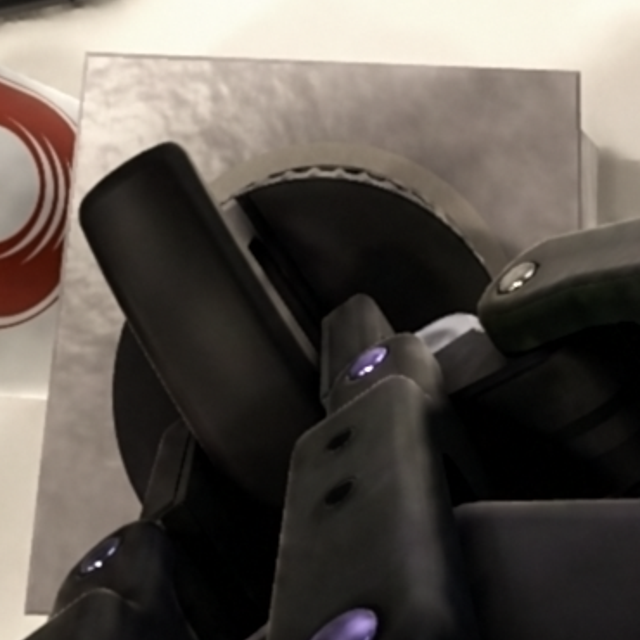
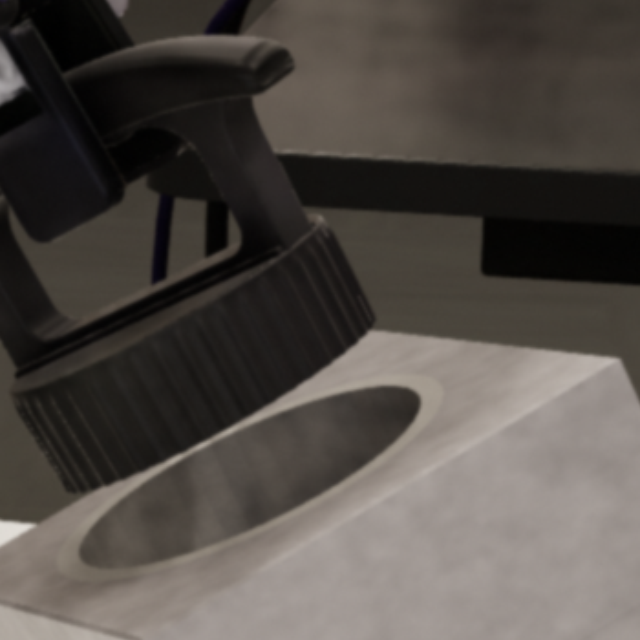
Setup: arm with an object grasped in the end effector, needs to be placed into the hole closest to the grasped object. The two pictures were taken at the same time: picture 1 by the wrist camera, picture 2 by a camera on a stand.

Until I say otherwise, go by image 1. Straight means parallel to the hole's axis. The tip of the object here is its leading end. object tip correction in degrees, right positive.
2
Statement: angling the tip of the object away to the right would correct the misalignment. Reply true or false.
true
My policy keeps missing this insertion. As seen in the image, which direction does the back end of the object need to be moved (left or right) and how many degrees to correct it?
Left, 2 degrees
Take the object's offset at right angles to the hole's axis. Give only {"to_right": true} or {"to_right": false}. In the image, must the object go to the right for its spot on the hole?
{"to_right": true}
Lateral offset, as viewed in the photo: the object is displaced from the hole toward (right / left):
Left
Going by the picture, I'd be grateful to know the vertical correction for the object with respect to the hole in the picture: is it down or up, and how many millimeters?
Down, 0.9 mm
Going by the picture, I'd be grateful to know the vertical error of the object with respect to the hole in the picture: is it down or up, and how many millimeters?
Up, 0.9 mm
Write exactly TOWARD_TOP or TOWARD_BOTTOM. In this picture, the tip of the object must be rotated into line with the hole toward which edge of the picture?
TOWARD_BOTTOM
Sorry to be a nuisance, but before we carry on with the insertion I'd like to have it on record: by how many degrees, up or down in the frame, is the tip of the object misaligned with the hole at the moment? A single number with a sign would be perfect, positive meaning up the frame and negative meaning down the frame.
+7°
